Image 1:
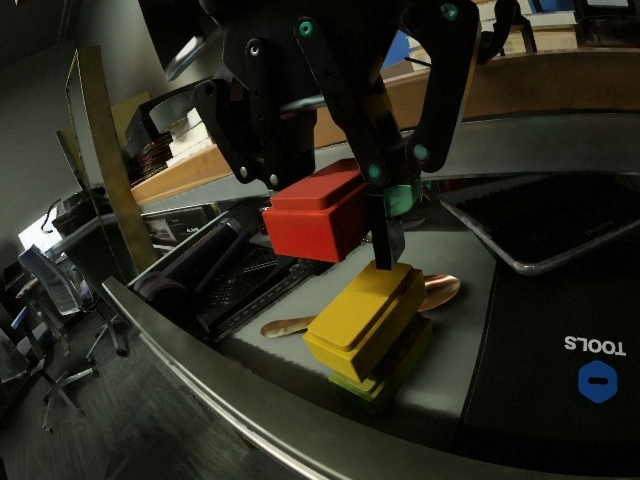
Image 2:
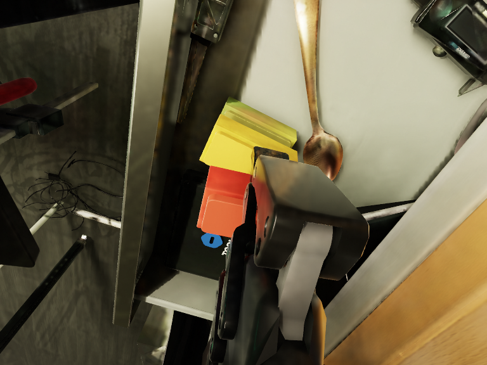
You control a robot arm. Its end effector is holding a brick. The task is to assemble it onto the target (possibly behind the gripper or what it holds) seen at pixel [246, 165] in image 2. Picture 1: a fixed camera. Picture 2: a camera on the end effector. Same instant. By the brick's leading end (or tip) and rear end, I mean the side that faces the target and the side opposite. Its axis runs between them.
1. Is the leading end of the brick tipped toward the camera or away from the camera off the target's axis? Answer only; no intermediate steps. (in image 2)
Toward
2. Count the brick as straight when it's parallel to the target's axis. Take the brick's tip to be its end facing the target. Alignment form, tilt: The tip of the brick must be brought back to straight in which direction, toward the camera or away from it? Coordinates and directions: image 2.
The tip must be brought back 6° away from the camera.
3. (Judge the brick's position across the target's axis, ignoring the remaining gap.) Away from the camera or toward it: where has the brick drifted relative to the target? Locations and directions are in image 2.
Toward it
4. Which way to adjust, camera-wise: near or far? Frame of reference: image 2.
Far.
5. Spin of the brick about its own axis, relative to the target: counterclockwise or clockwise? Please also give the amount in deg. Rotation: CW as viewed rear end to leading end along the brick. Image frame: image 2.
Counterclockwise, 11°
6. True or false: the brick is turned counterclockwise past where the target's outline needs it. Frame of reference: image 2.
True
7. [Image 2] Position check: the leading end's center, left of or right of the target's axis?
Right
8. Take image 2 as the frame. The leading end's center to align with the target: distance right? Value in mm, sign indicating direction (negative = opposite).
-10.4
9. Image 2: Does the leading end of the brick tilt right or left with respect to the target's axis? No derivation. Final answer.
Left
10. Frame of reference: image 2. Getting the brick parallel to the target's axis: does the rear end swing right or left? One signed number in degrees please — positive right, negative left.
-5
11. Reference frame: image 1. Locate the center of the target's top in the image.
[362, 295]
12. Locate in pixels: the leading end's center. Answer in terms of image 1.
[344, 223]
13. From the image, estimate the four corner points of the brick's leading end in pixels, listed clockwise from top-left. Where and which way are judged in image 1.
[274, 254], [347, 198], [400, 198], [340, 264]
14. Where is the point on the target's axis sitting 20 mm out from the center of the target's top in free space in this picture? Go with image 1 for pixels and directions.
[350, 263]
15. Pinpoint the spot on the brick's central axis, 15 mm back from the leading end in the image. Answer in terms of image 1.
[338, 192]
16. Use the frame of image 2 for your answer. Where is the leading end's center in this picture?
[257, 196]
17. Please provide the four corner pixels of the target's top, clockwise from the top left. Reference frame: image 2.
[215, 131], [293, 168], [274, 196], [201, 162]
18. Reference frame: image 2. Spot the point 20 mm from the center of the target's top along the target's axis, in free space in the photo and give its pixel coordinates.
[243, 181]
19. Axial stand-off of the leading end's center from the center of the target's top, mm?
35.2 mm
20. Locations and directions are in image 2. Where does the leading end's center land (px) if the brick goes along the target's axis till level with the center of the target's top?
[262, 166]
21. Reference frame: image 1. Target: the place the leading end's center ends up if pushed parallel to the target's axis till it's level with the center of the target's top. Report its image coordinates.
[365, 282]
